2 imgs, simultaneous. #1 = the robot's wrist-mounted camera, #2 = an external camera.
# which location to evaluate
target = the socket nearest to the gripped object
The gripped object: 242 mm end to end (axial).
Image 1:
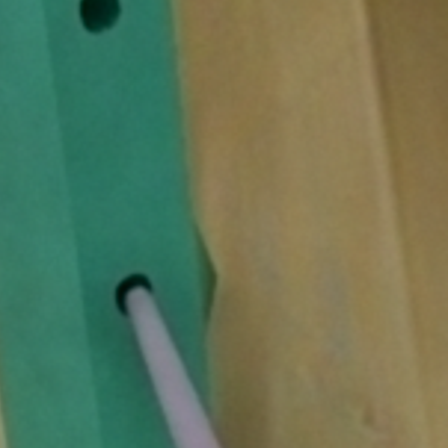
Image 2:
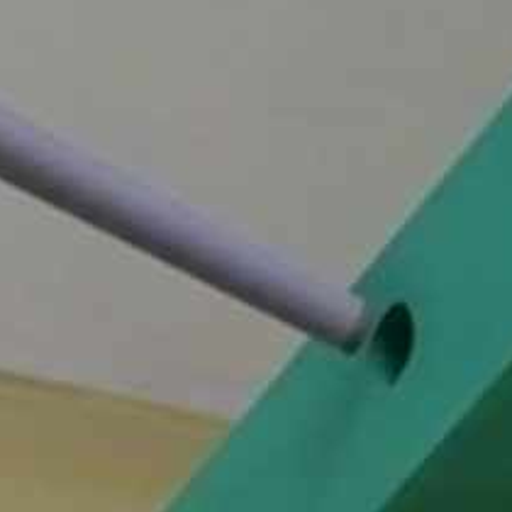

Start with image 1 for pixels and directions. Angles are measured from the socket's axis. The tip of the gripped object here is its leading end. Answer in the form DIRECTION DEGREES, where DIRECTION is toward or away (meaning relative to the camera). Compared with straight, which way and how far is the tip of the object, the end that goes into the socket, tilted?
away 14
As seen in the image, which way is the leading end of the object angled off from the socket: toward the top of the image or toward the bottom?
top
